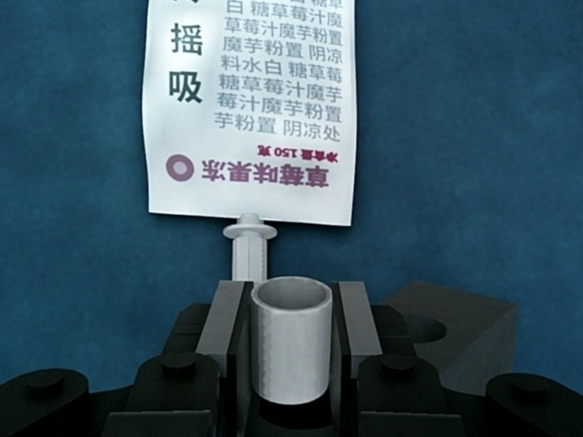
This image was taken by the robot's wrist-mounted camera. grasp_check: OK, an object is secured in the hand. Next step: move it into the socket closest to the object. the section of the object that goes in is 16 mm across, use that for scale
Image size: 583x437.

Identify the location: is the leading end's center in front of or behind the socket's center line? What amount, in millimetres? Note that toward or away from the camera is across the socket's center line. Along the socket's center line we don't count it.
in front, 8 mm

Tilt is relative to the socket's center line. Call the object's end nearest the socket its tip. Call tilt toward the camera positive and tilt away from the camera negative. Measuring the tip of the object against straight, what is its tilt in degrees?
-5°
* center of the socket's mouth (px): (302, 405)
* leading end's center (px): (290, 383)
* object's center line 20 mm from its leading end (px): (292, 295)
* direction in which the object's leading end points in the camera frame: [-0.03, 0.95, 0.30]
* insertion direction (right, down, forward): [-0.02, 0.98, 0.22]
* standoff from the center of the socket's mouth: 10 mm
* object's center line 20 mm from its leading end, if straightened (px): (292, 291)
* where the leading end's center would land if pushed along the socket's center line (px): (289, 425)
